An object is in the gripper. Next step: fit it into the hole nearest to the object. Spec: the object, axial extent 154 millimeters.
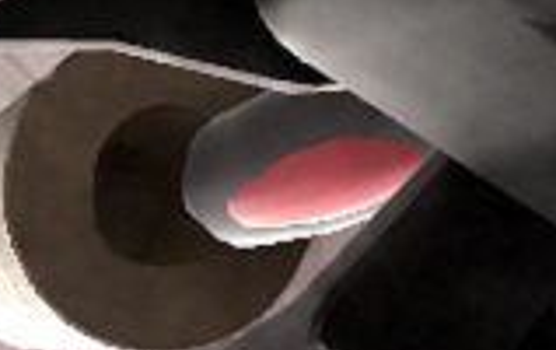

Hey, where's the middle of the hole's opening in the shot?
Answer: [173, 184]
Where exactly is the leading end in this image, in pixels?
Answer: [211, 189]
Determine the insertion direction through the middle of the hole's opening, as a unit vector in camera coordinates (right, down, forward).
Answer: [-0.51, 0.25, 0.83]
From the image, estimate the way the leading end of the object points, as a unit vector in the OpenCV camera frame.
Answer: [-0.67, 0.30, 0.68]
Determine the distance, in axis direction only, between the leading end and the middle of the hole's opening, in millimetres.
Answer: 5 mm
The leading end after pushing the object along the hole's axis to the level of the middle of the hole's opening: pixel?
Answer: [199, 193]
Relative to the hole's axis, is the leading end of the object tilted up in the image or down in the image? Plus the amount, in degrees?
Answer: down, 1 deg
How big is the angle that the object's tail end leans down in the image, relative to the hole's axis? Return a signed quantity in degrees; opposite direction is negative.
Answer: -1
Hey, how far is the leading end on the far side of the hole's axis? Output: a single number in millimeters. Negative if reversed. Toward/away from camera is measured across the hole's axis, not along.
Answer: +3
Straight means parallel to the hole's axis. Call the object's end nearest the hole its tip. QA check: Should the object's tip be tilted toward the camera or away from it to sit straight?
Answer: The tip should be tilted 13° away from the camera.
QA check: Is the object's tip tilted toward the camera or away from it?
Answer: The tip is tilted 13° toward the camera.
